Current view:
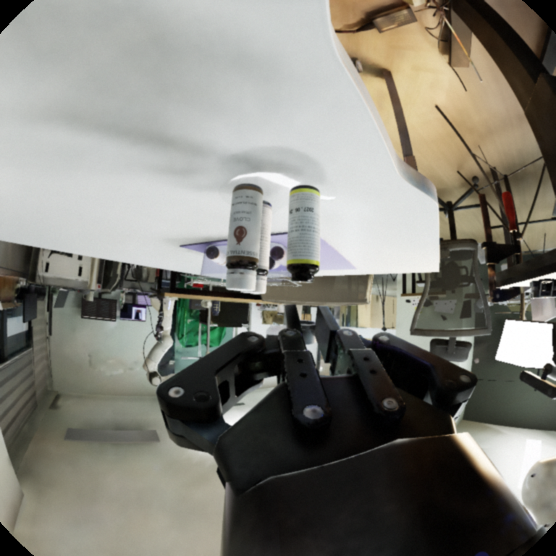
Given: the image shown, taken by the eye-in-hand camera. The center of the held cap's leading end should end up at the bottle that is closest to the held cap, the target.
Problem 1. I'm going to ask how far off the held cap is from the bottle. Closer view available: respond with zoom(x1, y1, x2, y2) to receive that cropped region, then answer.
zoom(260, 250, 360, 350)
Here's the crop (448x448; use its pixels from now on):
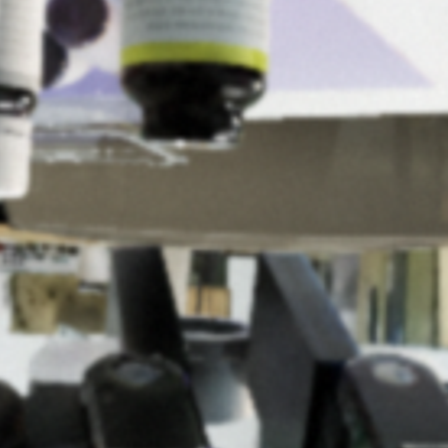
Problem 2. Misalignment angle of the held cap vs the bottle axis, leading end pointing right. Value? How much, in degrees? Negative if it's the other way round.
1
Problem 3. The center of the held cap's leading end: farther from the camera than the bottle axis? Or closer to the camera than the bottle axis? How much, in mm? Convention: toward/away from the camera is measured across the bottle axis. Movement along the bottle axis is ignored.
Unclear from this view: probably between 12.0 mm closer and 9.0 mm farther. A closer look or another angle would help.
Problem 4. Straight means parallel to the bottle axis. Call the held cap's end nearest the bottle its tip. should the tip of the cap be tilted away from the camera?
yes
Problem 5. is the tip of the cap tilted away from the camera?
no
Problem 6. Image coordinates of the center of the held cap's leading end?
(194, 325)
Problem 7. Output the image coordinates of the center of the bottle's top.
(191, 143)
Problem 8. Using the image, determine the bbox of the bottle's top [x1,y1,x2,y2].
[140, 137, 241, 148]
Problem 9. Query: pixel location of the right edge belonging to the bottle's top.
(242, 144)
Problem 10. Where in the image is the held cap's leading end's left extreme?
(126, 322)
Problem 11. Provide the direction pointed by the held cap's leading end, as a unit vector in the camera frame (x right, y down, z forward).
[0.05, -1.00, 0.00]
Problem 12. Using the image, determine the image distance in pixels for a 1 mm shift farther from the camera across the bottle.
0.7
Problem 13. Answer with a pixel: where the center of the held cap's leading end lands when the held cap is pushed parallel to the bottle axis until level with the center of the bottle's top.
(201, 144)
